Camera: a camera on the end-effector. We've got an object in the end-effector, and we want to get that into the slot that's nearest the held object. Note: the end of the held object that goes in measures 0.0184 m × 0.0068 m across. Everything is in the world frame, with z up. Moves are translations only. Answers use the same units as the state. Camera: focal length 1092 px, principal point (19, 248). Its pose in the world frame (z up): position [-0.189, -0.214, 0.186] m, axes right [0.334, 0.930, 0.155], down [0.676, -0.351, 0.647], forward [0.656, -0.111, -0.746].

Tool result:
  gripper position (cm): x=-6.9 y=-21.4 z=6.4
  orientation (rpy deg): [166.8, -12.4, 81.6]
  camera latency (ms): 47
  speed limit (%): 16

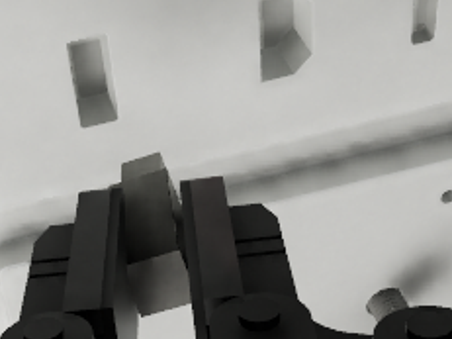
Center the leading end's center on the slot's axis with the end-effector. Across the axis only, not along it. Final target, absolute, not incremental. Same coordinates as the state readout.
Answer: x=-7.6 y=-21.7 z=6.4
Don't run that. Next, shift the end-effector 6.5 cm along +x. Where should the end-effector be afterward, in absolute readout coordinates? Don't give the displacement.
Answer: x=-0.4 y=-21.4 z=6.4
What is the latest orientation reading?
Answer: [166.8, -12.4, 81.6]
